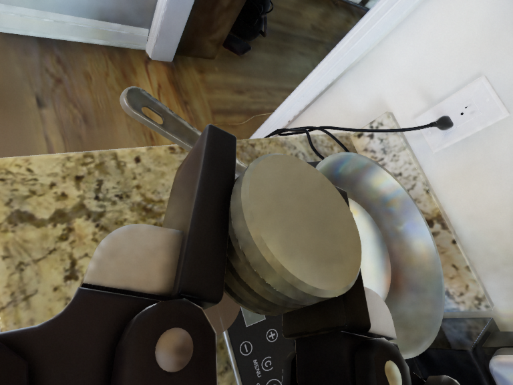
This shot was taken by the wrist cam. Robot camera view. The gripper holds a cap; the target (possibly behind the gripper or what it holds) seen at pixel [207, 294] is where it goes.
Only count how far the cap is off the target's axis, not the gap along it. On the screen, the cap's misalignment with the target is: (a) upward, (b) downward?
(a) upward
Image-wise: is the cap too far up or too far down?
Too far up
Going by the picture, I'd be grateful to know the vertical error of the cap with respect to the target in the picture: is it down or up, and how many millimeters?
Up, 8.0 mm
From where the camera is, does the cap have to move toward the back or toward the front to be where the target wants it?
front
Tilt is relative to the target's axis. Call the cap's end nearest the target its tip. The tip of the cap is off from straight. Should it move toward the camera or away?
away
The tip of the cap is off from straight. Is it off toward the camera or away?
toward
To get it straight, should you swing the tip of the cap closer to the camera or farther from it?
farther
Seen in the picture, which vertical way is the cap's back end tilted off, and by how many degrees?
Up, 7°
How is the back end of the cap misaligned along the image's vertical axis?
Tilted up
